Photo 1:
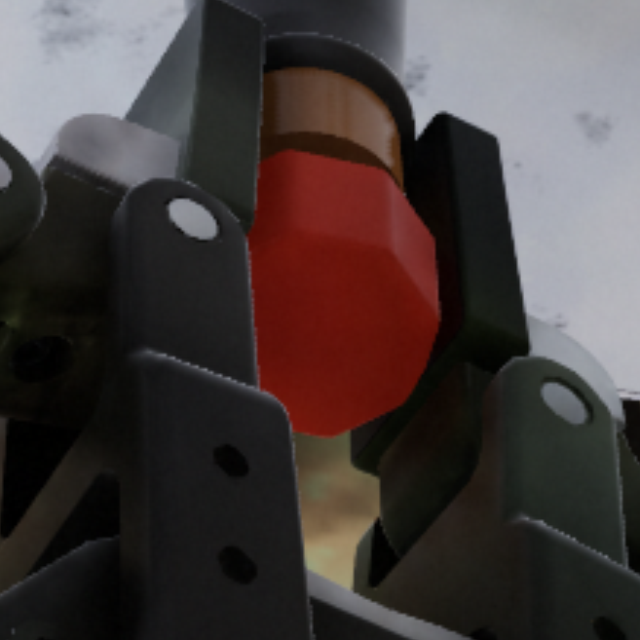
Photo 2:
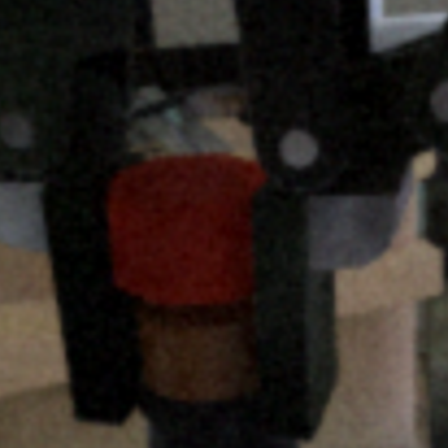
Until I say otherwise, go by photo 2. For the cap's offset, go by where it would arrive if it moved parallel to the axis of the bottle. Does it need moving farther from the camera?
No.

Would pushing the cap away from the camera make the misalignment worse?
Yes

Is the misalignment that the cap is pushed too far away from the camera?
Yes

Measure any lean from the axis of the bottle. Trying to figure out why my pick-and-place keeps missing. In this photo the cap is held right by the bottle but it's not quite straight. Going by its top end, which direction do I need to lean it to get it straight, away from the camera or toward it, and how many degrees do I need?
Away from the camera, 6°

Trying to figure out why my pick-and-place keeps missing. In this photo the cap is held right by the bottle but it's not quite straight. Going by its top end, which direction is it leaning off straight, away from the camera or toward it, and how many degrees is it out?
Toward the camera, 6°
